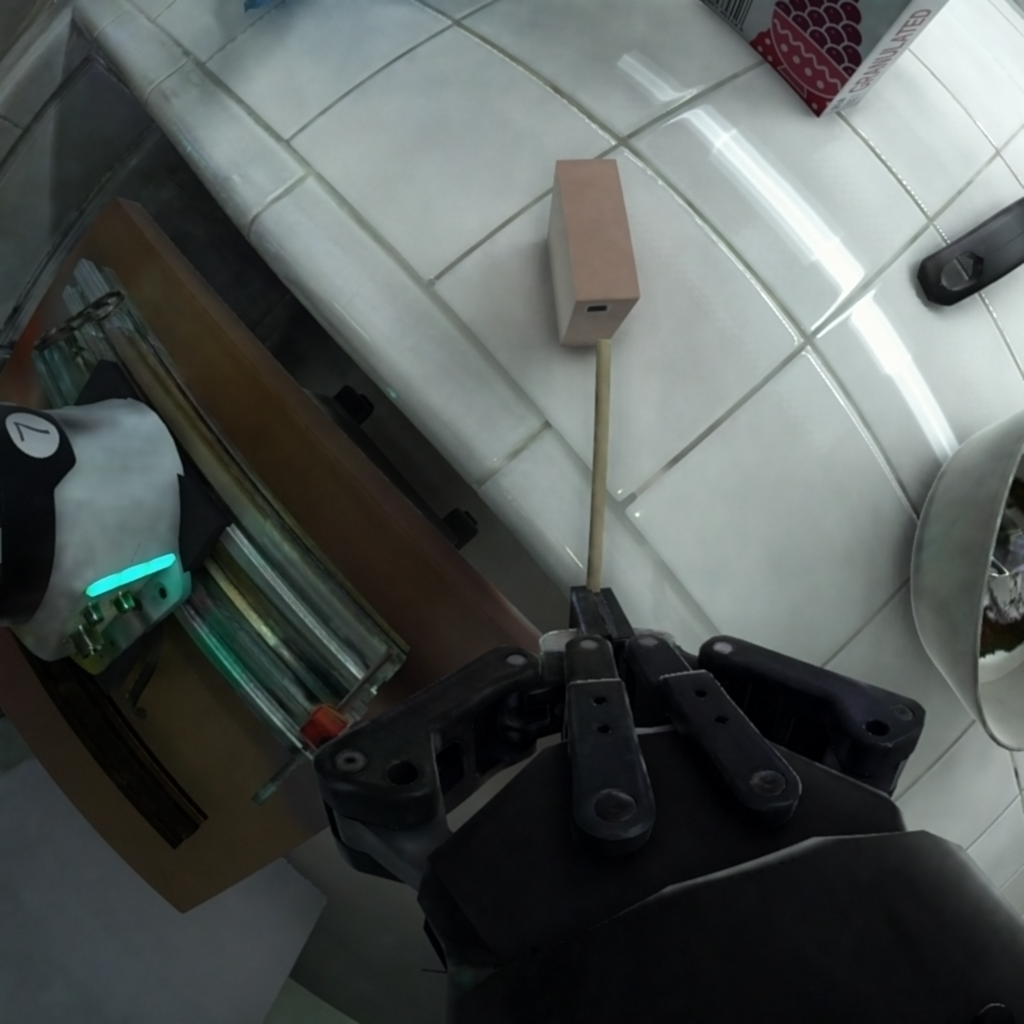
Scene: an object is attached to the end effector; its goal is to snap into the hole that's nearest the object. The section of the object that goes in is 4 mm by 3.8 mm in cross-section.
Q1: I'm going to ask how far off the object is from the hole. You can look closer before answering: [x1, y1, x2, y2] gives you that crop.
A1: [490, 260, 670, 440]
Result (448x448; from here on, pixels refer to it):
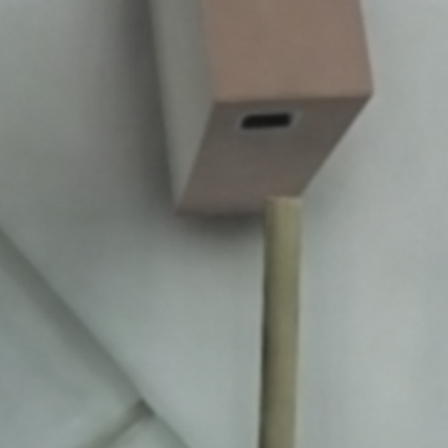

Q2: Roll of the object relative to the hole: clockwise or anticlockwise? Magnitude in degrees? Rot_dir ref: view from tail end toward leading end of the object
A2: Unclear from this view: somewhere between 14° clockwise and 18° anticlockwise. I'd look again from closer, or from another side.

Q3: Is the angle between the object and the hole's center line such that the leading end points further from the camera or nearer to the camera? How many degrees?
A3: 15° nearer

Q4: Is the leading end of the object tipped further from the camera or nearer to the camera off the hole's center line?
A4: Nearer

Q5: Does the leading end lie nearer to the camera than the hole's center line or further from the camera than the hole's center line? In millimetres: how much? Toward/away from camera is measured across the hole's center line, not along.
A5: 0.3 mm further

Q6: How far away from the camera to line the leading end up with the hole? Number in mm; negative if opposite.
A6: -0.3

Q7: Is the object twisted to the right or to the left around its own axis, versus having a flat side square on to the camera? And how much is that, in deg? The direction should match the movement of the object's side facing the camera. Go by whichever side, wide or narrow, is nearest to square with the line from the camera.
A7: Unclear from this view: probably between 5° left and 28° right. I'd look again from closer, or from another side.

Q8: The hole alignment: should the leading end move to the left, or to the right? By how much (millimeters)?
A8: 0.6 mm left

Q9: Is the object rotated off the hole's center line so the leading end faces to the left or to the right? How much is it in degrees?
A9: 8° right

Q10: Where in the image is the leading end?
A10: (283, 198)

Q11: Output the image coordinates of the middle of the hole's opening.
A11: (267, 121)

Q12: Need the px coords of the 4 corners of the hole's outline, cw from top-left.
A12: (245, 114), (297, 112), (289, 127), (238, 129)

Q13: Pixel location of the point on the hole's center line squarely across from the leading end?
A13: (277, 198)

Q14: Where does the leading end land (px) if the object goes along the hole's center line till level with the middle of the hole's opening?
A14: (273, 121)

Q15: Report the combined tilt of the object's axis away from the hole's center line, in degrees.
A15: 16

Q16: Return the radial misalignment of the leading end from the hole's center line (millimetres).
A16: 0.7
